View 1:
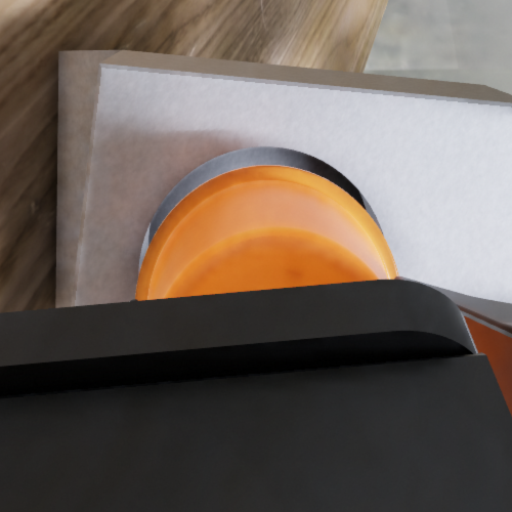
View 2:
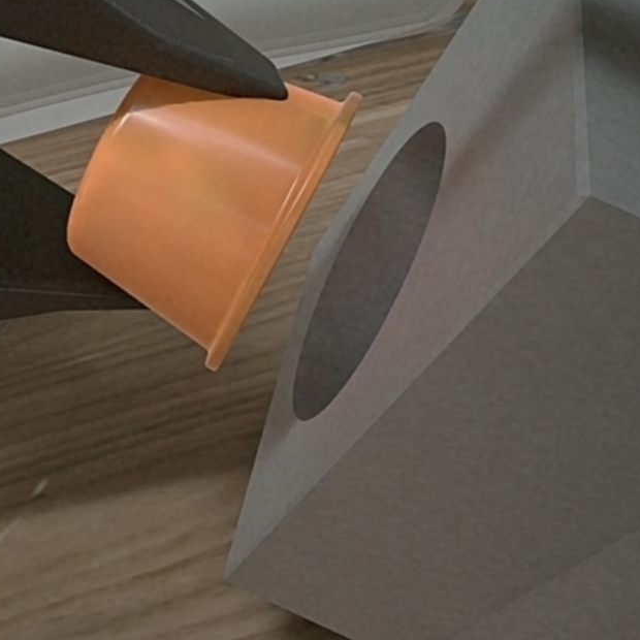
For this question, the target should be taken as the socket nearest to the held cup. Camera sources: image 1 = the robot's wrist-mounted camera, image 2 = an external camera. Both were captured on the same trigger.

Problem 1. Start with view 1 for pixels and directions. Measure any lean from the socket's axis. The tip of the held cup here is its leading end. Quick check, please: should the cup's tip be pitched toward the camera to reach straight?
Yes
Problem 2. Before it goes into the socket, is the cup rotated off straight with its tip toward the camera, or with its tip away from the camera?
It's rotated with its tip away from the camera.
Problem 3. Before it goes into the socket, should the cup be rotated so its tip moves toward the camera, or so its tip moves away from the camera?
It should be rotated so its tip moves toward the camera.
